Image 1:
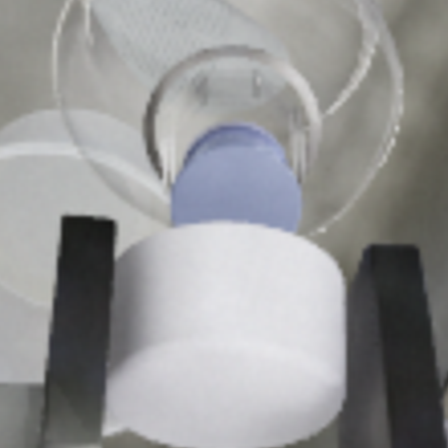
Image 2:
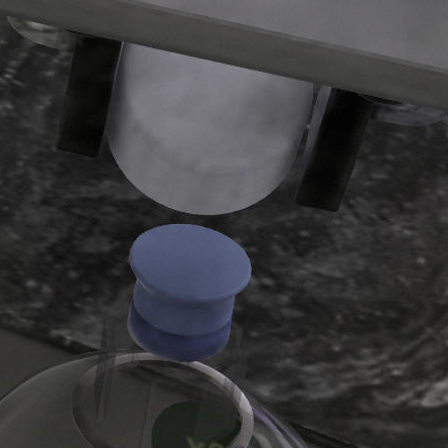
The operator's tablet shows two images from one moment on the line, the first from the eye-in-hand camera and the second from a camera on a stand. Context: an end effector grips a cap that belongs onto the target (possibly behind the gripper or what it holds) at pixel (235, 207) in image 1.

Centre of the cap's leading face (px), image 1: (225, 287)
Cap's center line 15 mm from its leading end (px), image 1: (222, 387)
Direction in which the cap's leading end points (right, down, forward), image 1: [0.05, -0.83, 0.55]
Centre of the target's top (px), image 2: (190, 259)
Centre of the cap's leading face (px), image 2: (203, 124)
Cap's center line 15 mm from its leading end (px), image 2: (214, 85)
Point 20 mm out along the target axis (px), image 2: (208, 163)
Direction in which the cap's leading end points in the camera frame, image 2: [-0.14, 0.35, 0.93]
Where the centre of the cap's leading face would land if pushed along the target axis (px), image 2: (179, 257)
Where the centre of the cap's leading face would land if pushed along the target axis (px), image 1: (222, 205)
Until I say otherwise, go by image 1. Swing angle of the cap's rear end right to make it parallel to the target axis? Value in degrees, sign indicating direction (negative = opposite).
3
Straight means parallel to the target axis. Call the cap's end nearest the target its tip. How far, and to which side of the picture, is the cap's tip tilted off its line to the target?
3° to the right
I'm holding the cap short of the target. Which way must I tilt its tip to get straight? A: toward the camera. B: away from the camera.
B
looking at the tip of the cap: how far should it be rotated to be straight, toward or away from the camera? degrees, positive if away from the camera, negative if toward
+31°
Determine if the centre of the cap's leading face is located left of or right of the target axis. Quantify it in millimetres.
Left, 2 mm
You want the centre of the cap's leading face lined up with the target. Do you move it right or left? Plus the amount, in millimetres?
Right, 2 mm
